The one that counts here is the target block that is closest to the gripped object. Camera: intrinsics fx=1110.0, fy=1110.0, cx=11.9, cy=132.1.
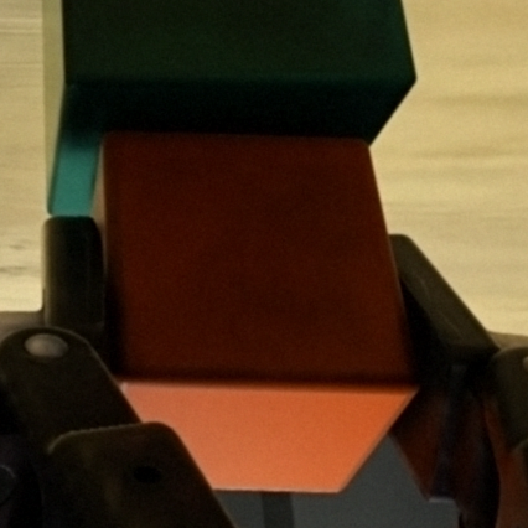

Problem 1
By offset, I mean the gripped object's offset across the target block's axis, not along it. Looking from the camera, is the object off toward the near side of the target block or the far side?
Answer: Far side

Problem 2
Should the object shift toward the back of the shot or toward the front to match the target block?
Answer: Toward the front

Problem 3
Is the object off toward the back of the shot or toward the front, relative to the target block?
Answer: Toward the back

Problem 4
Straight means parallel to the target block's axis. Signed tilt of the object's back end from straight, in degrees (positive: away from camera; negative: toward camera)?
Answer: -11°

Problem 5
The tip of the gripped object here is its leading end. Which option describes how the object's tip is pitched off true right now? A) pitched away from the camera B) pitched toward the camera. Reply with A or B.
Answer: A
